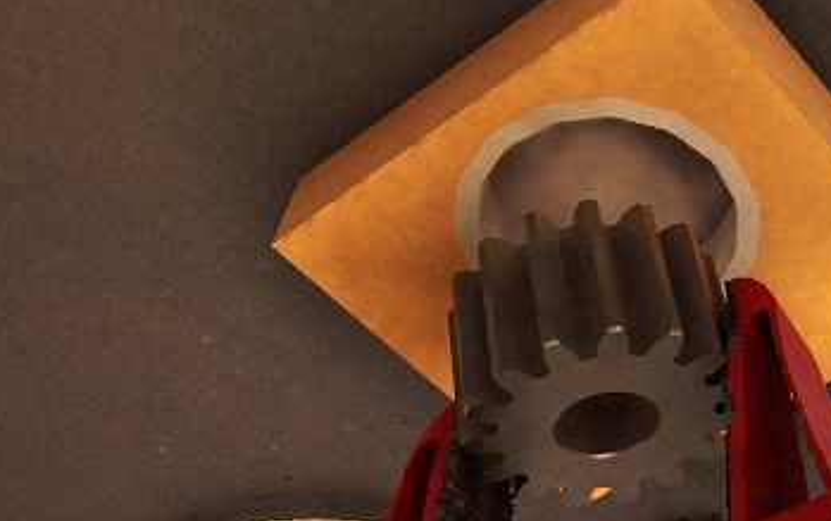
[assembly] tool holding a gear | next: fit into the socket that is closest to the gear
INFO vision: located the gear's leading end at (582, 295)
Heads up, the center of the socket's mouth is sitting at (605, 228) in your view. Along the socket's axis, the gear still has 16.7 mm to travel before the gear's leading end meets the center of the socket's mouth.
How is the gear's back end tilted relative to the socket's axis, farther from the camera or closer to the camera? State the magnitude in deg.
farther, 6.8°
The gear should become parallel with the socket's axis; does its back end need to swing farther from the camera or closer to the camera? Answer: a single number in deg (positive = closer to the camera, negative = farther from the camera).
+6.8
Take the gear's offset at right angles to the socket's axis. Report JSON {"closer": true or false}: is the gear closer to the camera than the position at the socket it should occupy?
{"closer": false}
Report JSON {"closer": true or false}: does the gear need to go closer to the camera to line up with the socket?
{"closer": true}
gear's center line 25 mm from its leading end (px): (606, 424)
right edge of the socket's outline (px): (737, 244)
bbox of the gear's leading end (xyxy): [447, 198, 713, 380]
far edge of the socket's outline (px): (594, 326)
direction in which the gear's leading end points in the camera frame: [-0.15, -0.69, 0.71]
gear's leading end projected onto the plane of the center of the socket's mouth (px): (590, 230)
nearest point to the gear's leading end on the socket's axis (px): (598, 293)
